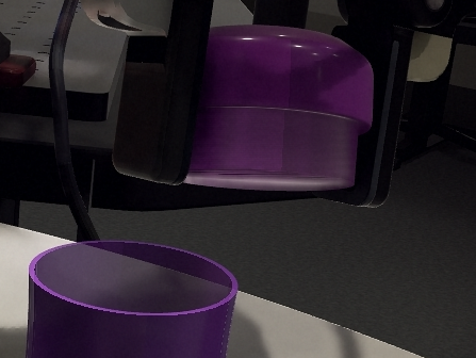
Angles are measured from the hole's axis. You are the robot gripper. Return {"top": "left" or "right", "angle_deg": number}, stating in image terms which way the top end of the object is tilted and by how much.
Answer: {"top": "left", "angle_deg": 3.5}
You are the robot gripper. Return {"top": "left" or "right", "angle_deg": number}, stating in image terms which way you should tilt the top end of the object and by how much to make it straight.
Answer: {"top": "right", "angle_deg": 3.5}
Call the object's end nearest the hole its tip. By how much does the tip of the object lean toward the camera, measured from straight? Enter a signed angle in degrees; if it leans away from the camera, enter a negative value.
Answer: 21.2°
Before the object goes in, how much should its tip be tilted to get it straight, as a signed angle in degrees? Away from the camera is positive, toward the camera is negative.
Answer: +21.2°
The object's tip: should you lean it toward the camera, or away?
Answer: away
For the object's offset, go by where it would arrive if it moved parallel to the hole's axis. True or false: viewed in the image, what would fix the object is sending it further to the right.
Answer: False
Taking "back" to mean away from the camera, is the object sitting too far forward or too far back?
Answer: too far back
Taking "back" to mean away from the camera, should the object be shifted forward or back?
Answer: forward
